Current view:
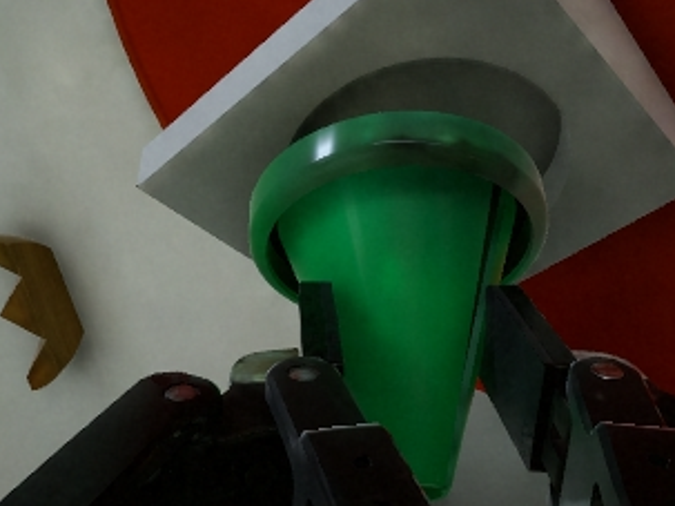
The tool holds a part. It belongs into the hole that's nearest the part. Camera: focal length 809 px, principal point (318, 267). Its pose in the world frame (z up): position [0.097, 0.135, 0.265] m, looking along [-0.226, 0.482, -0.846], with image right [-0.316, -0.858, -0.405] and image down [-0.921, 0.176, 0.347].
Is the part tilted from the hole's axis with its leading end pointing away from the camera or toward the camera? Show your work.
If it were straight, the part would be seen about 46° from end-on
It's seen about 52° from end-on
Its back end leans 52 - 46 = 6° away from the camera, so its leading end points toward the camera
Answer: Toward
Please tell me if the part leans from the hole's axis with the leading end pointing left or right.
Right
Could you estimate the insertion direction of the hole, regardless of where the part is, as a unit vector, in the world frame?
[0.56, 0.21, -0.80]
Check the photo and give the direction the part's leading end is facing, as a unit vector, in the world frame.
[0.64, 0.14, -0.75]
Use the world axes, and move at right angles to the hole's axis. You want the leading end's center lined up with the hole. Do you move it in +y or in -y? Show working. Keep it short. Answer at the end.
Move right ≈ 8.7 mm, along [-0.14, -0.93, -0.34]
Move away from the camera ≈ -0.3 mm, along [-0.82, 0.31, -0.49]
y: 8.7 × -0.93 + -0.3 × 0.31 = -8.2 mm
Answer: -y
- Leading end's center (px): (394, 213)
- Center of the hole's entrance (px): (425, 179)
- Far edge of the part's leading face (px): (409, 289)
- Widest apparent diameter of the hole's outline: 293 px
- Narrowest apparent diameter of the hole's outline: 211 px
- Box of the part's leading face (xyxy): [250, 109, 542, 291]
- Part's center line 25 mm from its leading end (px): (402, 301)
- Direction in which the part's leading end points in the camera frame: [-0.02, -0.83, 0.56]
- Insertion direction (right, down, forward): [-0.03, -0.75, 0.65]
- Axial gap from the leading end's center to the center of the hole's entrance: 9.6 mm
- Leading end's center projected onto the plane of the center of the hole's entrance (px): (391, 186)
